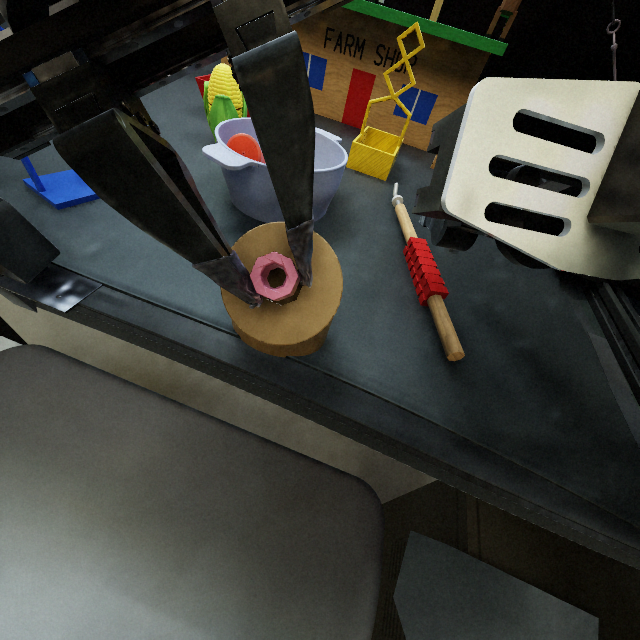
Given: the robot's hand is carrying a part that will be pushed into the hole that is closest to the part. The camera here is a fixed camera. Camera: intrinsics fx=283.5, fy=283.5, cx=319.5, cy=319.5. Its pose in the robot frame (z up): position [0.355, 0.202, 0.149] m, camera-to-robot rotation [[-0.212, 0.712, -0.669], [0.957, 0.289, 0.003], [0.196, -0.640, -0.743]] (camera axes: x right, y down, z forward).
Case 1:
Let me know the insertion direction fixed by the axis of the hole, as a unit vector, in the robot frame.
[-0.70, 0.00, -0.71]
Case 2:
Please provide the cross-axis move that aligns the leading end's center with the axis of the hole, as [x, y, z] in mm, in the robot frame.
[1.2, 0.7, -1.2]
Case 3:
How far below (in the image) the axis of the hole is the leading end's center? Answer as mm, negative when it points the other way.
-1.9
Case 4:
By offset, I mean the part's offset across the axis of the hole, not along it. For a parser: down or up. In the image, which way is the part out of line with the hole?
up
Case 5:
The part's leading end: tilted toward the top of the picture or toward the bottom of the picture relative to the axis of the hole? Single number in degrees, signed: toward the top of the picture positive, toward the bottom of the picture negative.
0
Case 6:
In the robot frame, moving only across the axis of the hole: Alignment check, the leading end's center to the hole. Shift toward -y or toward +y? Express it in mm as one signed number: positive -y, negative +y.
-0.7
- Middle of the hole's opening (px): (281, 284)
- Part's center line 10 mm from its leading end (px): (275, 276)
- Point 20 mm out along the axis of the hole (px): (274, 280)
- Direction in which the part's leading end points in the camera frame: [0.01, -0.05, 1.00]
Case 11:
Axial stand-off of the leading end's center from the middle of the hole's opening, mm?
Hard to tell from nearly end-on: probably 0 to 12 mm. A side view would settle it.
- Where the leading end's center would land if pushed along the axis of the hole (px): (280, 280)
